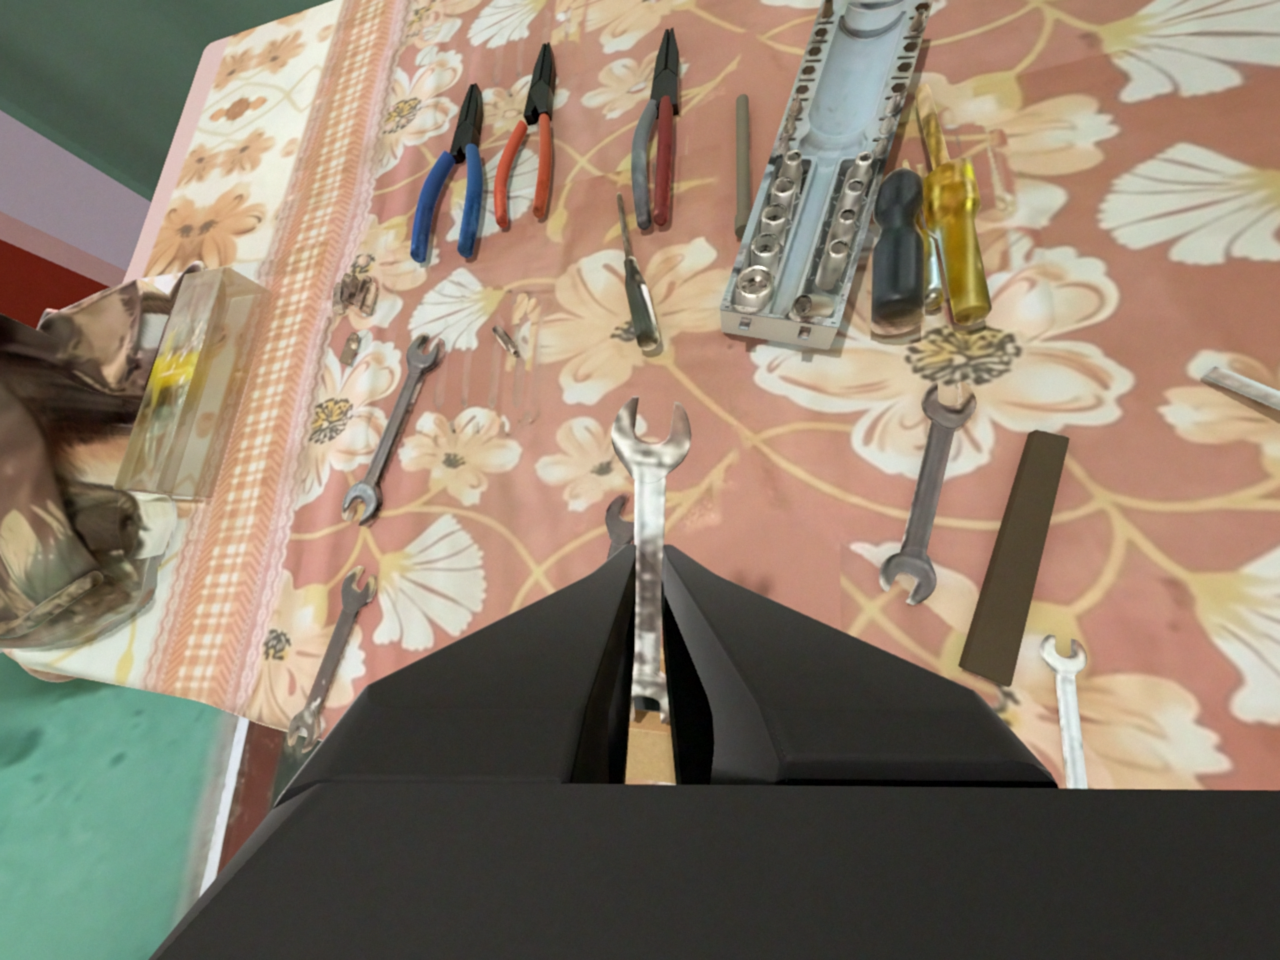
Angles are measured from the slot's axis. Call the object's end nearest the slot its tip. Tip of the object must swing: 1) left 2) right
2
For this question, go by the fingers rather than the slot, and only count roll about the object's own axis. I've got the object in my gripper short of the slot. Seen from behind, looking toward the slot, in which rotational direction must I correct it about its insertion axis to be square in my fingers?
Counter-clockwise
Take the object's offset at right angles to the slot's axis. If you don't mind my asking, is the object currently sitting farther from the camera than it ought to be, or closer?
closer
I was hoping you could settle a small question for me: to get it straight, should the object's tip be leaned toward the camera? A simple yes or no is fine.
Yes
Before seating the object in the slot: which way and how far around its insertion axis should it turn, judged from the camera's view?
clockwise 7°
